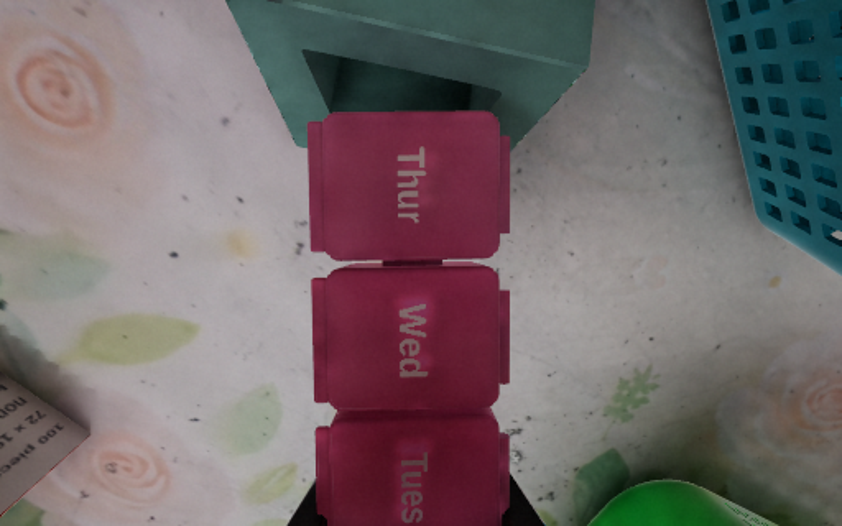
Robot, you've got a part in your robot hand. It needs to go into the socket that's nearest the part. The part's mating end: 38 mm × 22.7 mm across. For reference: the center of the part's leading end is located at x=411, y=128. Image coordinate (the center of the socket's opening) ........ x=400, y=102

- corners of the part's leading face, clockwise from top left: x=321, y=110, x=499, y=109, x=478, y=142, x=344, y=143
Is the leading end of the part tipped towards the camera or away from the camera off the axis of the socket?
towards
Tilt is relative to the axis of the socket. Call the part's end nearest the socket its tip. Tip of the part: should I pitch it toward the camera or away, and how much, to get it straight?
Away, 9°
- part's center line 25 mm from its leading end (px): x=413, y=246
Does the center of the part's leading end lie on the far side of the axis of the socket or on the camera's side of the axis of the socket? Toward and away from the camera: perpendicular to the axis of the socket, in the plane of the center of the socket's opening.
camera's side
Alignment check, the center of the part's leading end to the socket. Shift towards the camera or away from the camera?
away
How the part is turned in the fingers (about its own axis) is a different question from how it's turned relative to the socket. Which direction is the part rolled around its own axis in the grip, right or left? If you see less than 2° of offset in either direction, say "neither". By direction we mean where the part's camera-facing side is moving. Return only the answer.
neither
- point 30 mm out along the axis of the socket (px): x=380, y=235
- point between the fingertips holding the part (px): x=414, y=487
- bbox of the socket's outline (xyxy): [301, 51, 501, 138]
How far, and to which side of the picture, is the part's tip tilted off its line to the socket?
10° to the left
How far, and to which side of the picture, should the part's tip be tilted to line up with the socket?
10° to the right
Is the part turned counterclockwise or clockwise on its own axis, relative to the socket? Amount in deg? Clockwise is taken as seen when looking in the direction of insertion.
5° counterclockwise
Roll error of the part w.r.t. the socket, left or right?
left
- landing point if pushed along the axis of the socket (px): x=415, y=100
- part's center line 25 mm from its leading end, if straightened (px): x=393, y=243
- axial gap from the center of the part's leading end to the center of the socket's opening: 6.4 mm
